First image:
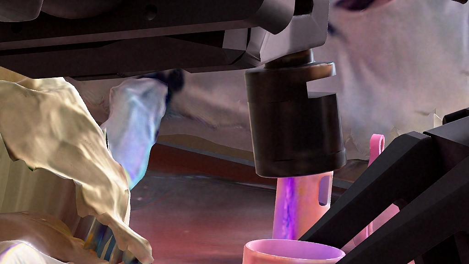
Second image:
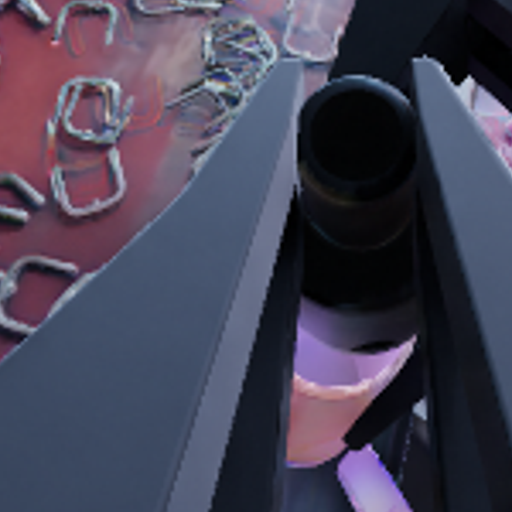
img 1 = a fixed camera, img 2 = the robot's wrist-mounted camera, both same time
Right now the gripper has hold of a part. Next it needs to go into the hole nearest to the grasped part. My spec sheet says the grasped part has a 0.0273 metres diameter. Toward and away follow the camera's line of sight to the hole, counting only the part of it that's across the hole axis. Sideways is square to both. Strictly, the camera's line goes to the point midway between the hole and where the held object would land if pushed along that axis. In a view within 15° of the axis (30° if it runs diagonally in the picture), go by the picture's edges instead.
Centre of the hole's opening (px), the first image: (295, 249)
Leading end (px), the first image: (301, 170)
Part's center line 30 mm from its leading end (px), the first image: (290, 69)
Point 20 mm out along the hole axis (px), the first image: (301, 183)
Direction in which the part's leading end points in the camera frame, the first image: [0.12, 0.99, 0.11]
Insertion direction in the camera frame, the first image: [-0.09, 0.99, 0.11]
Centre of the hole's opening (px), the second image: (335, 298)
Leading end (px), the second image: (361, 259)
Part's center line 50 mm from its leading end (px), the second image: (356, 143)
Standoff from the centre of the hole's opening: 24.4 mm
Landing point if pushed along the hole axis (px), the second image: (339, 310)
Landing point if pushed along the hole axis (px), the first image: (294, 250)

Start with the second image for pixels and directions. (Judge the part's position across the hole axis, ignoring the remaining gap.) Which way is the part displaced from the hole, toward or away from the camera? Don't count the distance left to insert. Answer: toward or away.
toward

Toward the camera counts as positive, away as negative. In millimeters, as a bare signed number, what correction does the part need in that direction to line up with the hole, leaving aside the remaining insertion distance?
-1.5

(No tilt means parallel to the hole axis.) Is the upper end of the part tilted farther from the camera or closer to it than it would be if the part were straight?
closer

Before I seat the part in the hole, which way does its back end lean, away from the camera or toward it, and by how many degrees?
Toward the camera, by 9.9 degrees.

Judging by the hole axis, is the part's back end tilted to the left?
Yes

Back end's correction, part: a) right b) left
a

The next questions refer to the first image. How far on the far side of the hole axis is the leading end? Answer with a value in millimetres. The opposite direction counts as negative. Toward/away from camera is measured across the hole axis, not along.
-2.1

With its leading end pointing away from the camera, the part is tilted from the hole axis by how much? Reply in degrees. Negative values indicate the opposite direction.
1.1
